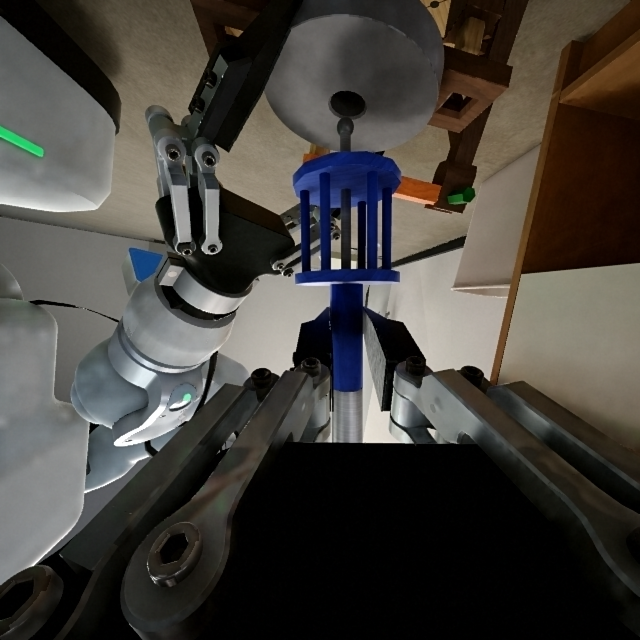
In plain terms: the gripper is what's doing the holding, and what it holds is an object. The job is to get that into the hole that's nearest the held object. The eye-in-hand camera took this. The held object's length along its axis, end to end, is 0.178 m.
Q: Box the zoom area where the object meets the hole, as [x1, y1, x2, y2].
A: [250, 30, 400, 180]
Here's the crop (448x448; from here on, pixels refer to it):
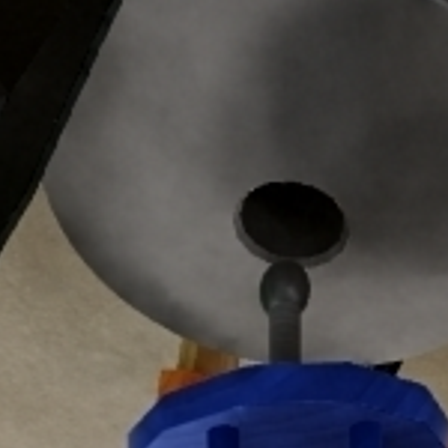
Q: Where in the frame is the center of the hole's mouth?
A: (291, 227)
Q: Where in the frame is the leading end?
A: (284, 263)
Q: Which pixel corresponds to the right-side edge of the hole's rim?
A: (345, 237)
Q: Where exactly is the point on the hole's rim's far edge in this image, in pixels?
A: (285, 265)
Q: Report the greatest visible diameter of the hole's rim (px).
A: 109 px
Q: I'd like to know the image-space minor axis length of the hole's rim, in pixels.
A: 80 px
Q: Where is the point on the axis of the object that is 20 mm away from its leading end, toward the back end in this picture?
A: (285, 399)
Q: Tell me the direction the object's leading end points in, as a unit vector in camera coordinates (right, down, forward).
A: [-0.02, -1.00, -0.10]
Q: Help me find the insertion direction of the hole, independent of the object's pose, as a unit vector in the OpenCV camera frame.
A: [0.16, -0.98, -0.09]
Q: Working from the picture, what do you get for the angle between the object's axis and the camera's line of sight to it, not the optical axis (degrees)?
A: 57.9°
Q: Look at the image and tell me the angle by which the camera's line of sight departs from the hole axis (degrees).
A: 55.5°
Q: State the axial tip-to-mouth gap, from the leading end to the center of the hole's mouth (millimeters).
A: 8.2 mm
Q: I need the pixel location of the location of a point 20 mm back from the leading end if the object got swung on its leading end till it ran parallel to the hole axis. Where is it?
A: (263, 397)
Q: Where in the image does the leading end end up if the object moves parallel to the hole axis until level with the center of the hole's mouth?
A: (293, 207)
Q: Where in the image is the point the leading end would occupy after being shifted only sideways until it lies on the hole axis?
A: (282, 281)
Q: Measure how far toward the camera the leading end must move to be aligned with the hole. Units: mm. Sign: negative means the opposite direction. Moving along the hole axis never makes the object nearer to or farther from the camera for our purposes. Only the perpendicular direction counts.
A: -4.2
